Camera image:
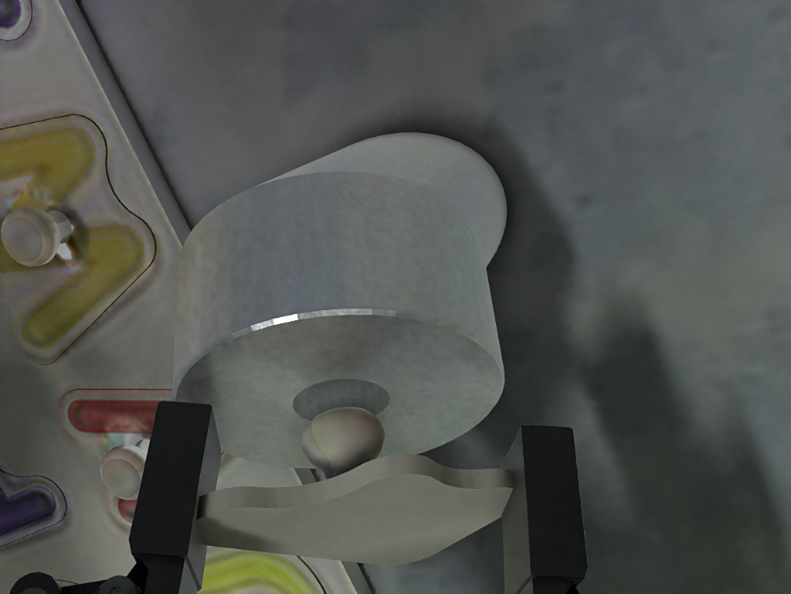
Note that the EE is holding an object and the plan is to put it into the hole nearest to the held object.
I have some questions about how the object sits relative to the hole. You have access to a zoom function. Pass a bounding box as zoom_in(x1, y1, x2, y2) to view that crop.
zoom_in(200, 320, 450, 570)
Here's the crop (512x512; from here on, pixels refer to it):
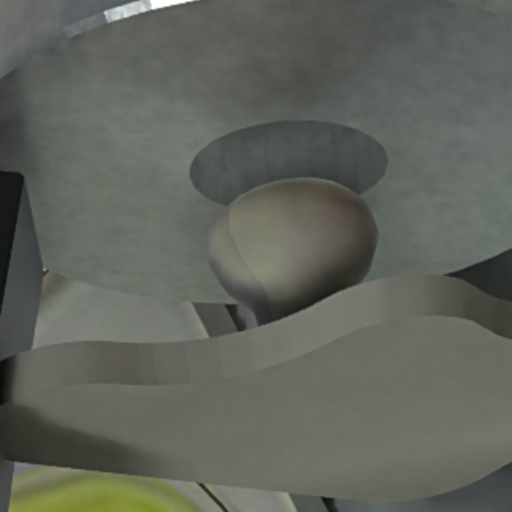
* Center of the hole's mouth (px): (289, 168)
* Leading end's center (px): (285, 199)
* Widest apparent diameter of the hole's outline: 200 px
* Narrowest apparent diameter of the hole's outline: 93 px
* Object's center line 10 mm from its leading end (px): (306, 323)
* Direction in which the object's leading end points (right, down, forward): [-0.18, -0.80, 0.57]
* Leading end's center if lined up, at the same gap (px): (291, 211)
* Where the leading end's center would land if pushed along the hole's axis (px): (283, 156)
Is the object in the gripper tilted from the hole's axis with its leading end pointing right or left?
Left
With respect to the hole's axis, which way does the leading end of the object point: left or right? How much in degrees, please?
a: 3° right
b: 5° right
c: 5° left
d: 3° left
c
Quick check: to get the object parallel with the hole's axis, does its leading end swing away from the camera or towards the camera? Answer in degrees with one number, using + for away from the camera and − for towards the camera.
-1
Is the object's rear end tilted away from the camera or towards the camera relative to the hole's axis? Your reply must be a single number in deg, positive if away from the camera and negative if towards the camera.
-1
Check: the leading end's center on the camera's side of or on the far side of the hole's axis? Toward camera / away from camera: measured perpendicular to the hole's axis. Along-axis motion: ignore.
Camera's side
